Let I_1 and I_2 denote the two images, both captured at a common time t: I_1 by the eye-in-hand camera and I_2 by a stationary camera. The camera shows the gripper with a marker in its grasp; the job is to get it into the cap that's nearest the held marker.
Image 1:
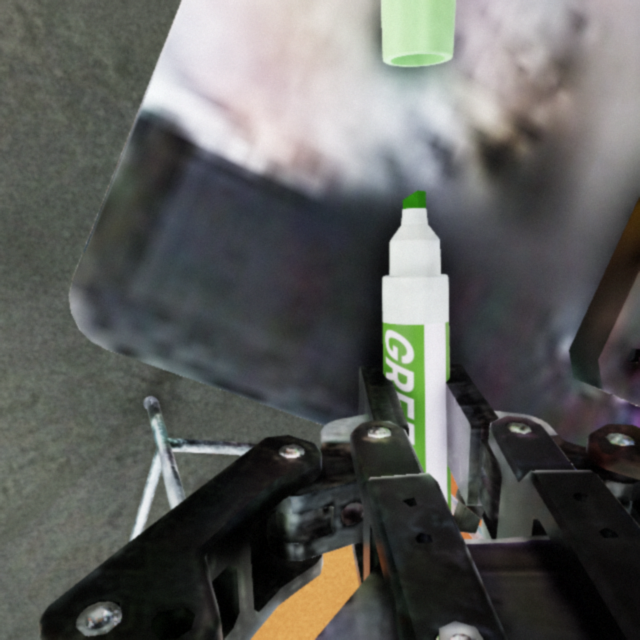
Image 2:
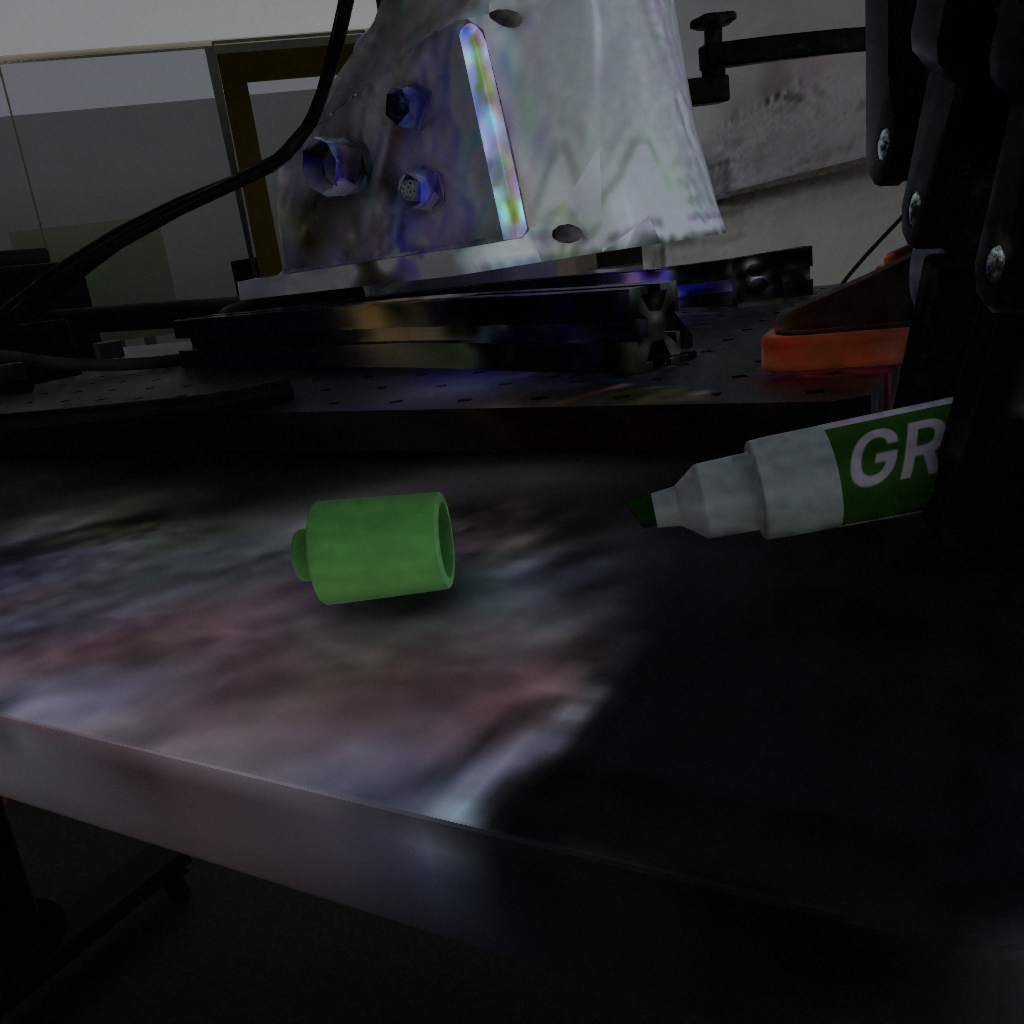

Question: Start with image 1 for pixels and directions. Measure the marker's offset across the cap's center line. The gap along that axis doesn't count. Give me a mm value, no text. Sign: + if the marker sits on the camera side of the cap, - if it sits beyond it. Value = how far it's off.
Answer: 2.2

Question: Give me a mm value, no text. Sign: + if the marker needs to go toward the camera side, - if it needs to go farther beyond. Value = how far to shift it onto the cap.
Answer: -2.2

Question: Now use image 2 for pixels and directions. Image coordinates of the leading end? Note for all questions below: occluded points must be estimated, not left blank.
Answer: (627, 512)

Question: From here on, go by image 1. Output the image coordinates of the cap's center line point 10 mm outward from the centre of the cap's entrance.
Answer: (417, 102)

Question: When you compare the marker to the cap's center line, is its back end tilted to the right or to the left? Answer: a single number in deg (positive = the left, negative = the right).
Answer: -1

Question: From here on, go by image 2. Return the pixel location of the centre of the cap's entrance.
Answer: (446, 540)

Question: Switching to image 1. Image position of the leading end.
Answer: (416, 191)

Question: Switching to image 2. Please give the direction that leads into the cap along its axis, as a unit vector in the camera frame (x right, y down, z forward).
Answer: [-0.99, 0.11, 0.09]

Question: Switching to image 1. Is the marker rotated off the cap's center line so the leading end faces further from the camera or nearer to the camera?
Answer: Further

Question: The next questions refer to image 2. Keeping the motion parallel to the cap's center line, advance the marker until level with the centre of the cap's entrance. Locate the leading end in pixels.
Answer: (443, 531)

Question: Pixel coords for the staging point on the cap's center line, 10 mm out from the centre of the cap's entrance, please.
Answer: (502, 534)

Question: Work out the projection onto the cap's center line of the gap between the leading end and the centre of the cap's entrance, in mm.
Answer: 32.0 mm

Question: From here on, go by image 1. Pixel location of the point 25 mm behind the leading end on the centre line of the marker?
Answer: (417, 288)

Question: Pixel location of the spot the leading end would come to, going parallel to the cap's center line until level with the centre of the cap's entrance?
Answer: (417, 58)

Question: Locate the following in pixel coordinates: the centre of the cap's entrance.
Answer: (417, 59)
